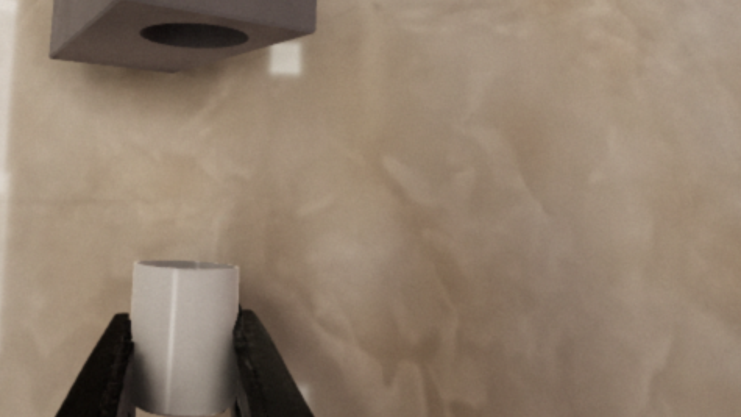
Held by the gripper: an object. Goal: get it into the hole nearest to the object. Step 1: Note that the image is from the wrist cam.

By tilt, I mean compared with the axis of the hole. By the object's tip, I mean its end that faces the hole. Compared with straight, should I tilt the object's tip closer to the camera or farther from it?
Closer to the camera.
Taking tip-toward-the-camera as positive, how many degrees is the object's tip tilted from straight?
-9 degrees
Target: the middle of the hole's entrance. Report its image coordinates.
[194, 36]
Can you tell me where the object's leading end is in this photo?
[186, 264]
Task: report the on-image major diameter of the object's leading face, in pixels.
105
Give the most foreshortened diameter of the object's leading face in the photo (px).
8
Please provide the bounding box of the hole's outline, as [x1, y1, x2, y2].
[139, 22, 249, 48]
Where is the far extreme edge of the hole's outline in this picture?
[193, 47]
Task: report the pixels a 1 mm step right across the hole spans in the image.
5.2
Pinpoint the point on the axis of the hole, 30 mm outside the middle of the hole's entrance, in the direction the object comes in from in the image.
[185, 196]
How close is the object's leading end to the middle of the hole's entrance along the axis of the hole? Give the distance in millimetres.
42.5 mm
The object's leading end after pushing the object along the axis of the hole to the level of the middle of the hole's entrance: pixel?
[197, 38]
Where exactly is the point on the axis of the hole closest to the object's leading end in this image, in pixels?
[182, 266]
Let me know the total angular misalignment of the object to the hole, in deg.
9
